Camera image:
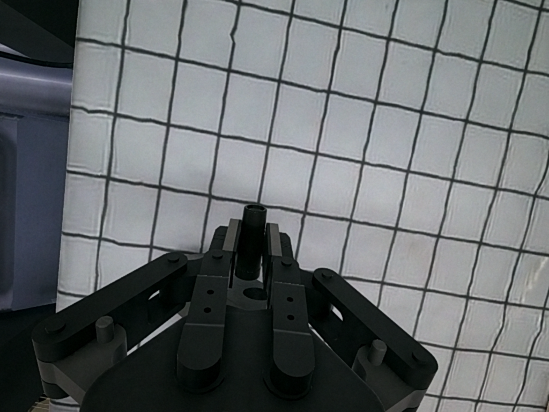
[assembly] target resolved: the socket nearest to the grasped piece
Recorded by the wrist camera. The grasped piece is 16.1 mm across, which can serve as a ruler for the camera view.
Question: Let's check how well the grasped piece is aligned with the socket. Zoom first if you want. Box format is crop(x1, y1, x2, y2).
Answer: crop(150, 170, 310, 330)
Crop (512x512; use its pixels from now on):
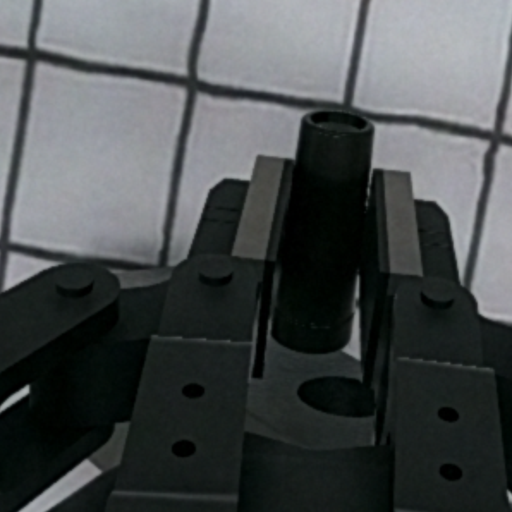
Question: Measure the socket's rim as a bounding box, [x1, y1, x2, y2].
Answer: [297, 376, 393, 417]
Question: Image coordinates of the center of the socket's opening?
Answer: [345, 395]
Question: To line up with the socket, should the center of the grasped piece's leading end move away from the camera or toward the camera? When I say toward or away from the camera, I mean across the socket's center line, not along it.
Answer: Toward
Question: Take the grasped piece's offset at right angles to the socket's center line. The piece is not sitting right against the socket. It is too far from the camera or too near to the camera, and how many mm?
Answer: Too far from the camera, by 10 mm.
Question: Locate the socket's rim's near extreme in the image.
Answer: [343, 416]
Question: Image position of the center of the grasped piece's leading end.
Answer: [310, 333]
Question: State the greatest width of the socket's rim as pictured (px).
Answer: 97 px
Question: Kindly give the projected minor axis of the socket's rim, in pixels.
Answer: 39 px
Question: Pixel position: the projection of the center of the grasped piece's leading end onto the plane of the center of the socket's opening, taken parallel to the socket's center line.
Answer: [305, 369]
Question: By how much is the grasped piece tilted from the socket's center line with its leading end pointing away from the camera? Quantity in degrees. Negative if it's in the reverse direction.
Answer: 10
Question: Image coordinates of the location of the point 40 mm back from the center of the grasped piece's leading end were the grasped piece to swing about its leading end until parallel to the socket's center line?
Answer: [336, 130]
